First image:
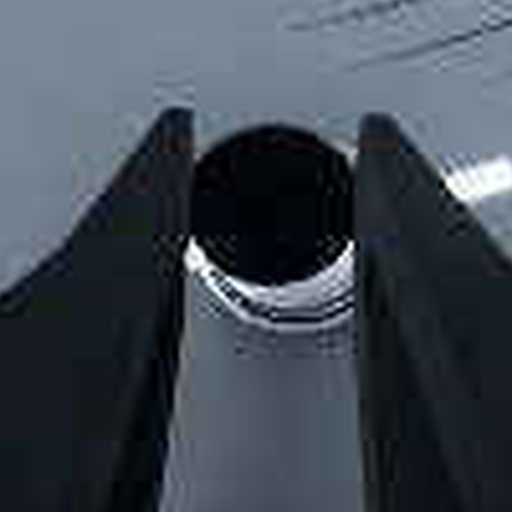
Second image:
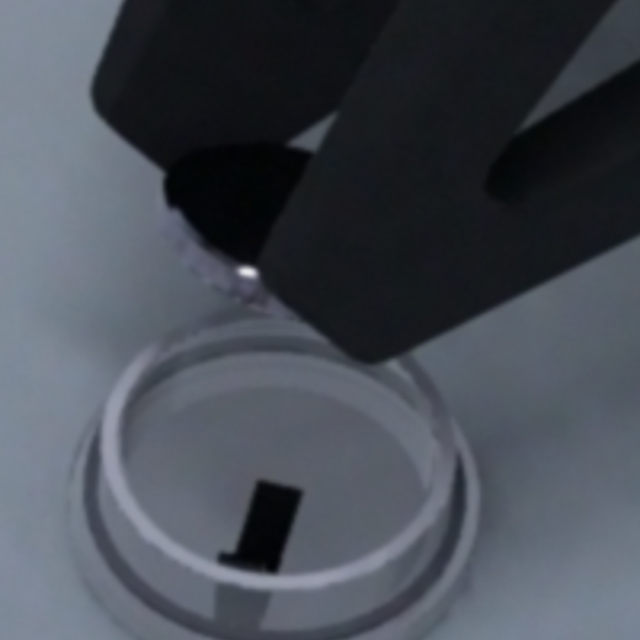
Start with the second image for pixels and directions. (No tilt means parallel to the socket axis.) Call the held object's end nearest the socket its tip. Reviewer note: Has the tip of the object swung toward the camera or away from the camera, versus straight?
The tip has swung 22° toward the camera.
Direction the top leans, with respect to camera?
Away from the camera.
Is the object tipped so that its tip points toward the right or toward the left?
Its tip points toward the left.
